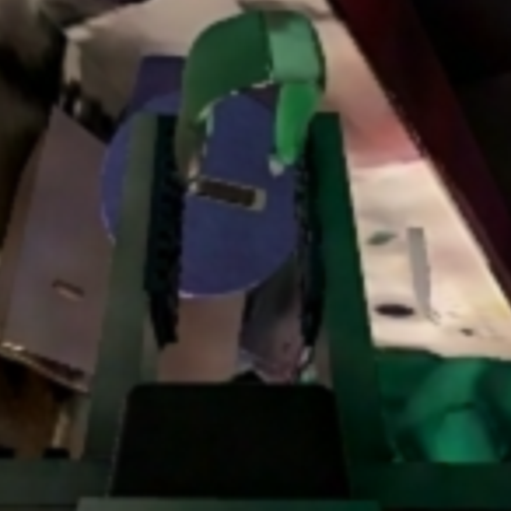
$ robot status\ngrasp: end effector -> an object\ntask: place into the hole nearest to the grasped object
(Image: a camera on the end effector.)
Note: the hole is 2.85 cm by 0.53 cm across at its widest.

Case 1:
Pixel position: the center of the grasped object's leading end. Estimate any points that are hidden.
(230, 183)

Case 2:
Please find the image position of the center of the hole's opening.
(208, 188)

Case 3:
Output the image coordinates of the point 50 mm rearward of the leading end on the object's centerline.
(238, 149)

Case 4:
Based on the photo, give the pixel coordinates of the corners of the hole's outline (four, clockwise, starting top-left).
(163, 169), (256, 190), (252, 207), (159, 186)

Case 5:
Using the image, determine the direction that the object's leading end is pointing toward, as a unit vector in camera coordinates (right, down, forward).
[-0.02, 0.14, 0.99]

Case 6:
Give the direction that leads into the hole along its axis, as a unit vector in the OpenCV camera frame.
[-0.13, 0.16, 0.98]

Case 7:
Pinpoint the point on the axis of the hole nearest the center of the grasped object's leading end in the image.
(214, 179)

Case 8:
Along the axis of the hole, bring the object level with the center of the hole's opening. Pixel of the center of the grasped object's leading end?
(222, 191)

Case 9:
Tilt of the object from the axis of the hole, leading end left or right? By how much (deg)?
right, 5.9°

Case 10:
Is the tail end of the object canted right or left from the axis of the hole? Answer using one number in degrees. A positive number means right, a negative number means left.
-5.9

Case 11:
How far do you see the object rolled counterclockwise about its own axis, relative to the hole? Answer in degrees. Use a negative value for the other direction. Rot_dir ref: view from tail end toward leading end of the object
21.0

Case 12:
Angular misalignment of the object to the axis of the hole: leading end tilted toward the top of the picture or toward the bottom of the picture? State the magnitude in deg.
up, 0.9°
